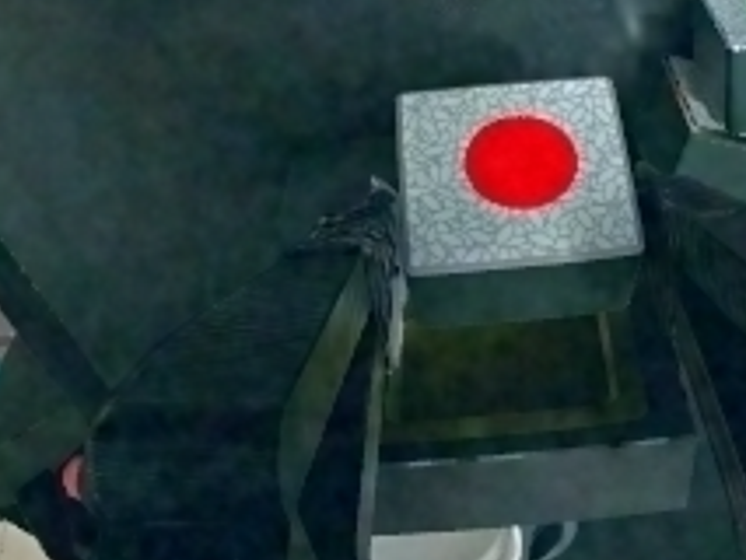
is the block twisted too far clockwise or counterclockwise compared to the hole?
counterclockwise
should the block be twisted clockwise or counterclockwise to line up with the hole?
clockwise
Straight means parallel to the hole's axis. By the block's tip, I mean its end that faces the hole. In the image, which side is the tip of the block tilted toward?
Left
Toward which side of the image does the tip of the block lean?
Left
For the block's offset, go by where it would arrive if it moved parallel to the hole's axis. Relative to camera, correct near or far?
Near
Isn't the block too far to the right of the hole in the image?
Yes
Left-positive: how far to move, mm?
4.5 mm
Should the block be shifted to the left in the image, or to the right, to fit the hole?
It should be shifted to the left.
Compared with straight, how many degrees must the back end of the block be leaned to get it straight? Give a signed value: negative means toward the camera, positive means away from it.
+19°
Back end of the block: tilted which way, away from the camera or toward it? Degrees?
Toward the camera, 19°
